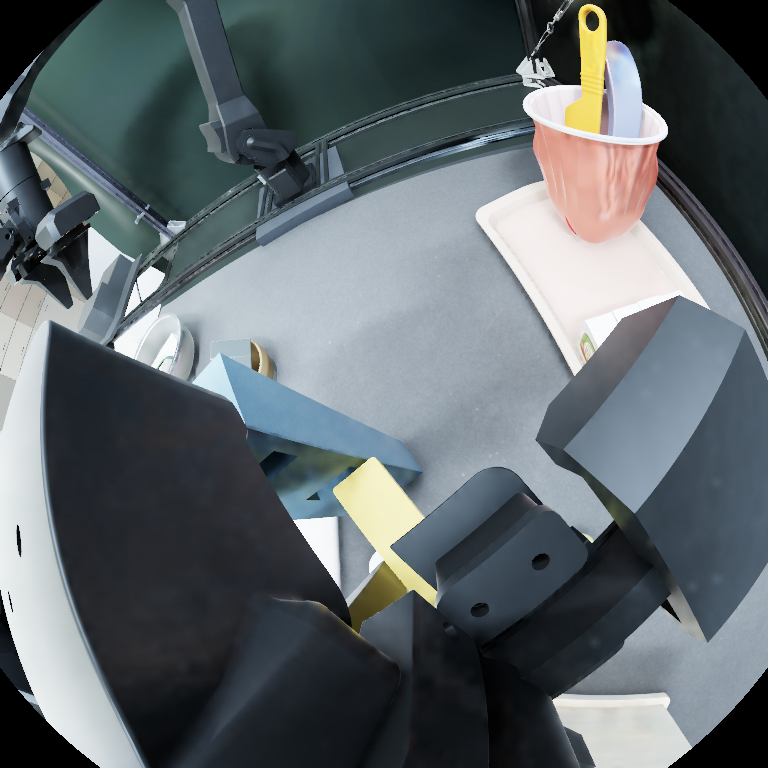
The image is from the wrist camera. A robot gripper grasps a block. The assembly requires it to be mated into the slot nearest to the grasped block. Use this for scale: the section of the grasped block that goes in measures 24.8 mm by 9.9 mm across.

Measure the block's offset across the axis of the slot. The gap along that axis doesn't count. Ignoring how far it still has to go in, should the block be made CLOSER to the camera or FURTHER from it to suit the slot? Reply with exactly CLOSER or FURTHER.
FURTHER
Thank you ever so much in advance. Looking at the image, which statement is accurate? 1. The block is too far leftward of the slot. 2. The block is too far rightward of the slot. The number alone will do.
2
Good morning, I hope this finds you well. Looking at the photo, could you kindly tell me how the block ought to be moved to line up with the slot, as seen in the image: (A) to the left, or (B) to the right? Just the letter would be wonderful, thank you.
A
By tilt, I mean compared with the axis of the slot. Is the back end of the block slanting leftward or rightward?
It slants rightward.
